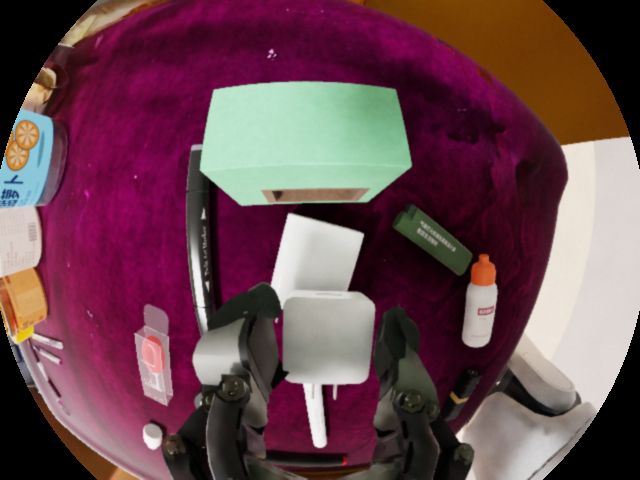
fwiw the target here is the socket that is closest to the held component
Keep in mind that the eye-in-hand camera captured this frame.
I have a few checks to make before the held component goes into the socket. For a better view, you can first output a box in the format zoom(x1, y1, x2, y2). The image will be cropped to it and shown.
zoom(150, 150, 480, 480)
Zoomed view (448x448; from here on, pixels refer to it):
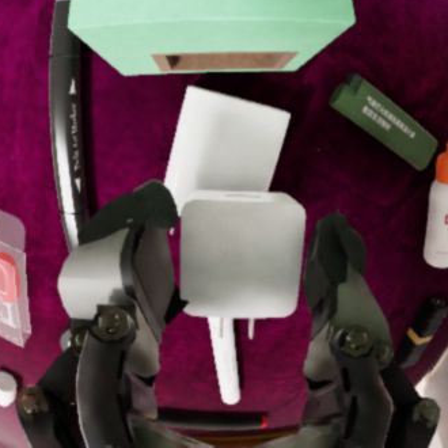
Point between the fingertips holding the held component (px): [243, 221]
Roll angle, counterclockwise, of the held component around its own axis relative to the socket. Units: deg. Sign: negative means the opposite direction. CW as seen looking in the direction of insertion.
4
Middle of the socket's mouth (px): [224, 61]
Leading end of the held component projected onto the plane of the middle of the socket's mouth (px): [237, 57]
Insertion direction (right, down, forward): [-0.04, -1.00, 0.06]
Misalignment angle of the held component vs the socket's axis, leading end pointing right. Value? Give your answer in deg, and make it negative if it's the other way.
5
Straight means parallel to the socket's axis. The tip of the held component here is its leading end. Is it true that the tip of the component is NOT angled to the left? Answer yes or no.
yes
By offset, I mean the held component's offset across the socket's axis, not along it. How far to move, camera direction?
5.8 mm away from the camera.
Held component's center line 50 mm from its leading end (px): [237, 310]
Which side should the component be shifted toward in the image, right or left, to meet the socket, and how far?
Left, 5.3 mm
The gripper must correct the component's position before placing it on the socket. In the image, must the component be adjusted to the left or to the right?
To the left
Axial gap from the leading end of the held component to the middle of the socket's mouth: 53.0 mm
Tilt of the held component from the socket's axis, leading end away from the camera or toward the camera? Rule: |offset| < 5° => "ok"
ok
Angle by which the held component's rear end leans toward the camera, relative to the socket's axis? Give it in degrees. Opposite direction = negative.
0
